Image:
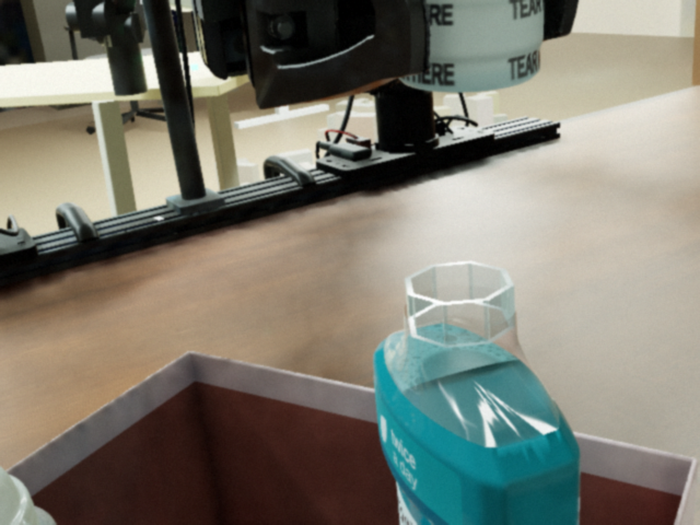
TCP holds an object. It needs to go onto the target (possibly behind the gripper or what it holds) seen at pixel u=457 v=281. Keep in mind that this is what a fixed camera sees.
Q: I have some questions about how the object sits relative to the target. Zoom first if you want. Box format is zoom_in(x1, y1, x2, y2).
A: zoom_in(240, 0, 650, 410)
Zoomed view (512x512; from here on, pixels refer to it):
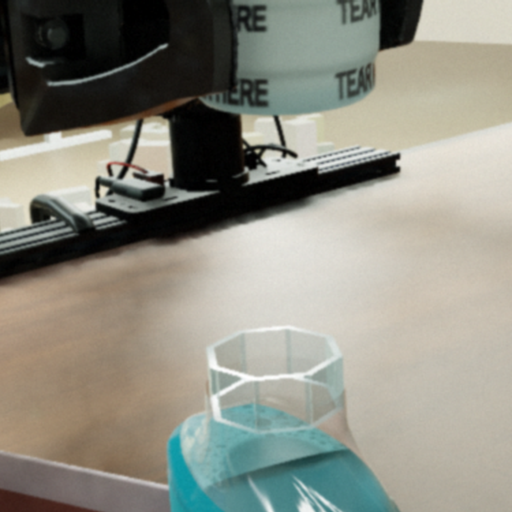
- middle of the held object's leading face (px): (284, 93)
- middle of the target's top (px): (272, 351)
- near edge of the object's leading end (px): (286, 116)
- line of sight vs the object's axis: 76°
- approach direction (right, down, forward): [0.09, 0.93, 0.36]
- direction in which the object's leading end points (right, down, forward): [0.07, 0.89, 0.44]
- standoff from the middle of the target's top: 47 mm
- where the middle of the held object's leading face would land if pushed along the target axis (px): (294, 339)
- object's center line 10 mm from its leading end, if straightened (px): (282, 36)
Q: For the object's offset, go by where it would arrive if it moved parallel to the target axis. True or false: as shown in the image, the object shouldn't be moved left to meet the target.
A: False
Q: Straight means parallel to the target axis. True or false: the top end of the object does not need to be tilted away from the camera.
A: False
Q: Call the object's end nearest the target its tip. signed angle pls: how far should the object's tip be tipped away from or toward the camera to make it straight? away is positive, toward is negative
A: -5°
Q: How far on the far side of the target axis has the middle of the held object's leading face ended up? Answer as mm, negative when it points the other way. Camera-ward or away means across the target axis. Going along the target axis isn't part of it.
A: 6
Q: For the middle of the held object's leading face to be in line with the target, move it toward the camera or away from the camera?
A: toward
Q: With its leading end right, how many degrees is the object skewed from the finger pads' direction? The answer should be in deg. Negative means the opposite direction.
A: 0
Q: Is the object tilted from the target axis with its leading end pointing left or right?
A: left
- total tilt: 5°
